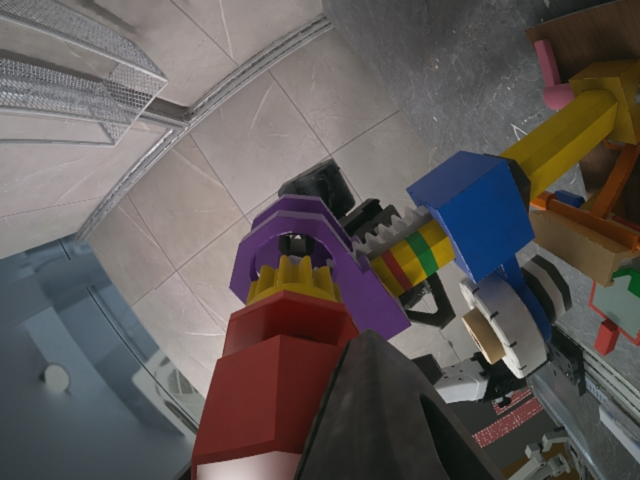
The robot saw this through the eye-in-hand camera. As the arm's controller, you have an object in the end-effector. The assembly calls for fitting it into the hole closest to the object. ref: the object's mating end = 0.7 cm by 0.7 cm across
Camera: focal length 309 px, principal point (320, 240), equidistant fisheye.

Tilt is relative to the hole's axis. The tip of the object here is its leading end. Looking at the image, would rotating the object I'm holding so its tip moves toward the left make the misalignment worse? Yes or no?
Yes
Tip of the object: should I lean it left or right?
Right.
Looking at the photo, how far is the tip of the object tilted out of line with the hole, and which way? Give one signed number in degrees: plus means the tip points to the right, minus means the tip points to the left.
-2°
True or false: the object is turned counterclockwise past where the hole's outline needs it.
False
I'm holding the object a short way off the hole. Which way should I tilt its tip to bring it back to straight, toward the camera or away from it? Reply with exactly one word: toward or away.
away
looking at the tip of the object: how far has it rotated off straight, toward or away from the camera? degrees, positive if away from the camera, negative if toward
-2°
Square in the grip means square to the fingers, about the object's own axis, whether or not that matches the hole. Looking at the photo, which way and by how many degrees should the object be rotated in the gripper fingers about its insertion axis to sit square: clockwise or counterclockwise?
clockwise, 27°
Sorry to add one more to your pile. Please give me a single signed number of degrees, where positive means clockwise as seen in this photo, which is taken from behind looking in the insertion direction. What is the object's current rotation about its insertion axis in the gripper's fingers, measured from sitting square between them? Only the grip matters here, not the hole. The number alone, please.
-27
